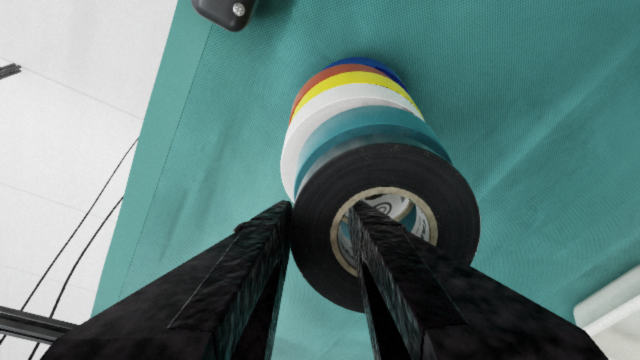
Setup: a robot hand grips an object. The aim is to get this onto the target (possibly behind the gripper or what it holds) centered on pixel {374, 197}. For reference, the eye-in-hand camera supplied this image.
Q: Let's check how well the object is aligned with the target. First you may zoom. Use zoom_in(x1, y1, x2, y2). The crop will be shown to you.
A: zoom_in(250, 60, 540, 350)
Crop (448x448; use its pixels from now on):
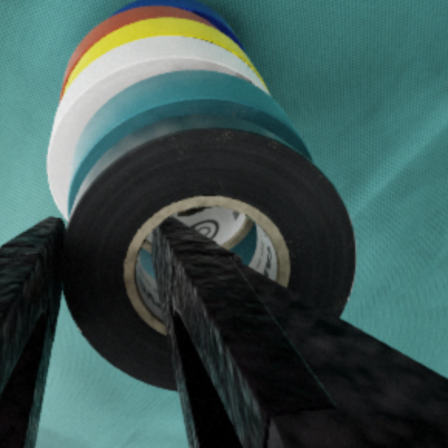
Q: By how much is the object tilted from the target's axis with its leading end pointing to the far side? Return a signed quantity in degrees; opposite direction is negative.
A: 16.9
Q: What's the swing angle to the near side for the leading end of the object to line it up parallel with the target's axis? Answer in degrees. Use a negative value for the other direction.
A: 16.9
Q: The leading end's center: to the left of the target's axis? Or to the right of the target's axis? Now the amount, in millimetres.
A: 0.5 mm left
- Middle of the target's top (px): (191, 212)
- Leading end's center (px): (195, 240)
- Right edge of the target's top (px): (321, 185)
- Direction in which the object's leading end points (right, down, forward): [0.05, -0.30, 0.95]
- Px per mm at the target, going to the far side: 2.8
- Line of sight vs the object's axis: 24.6 deg
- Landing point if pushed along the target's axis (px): (189, 213)
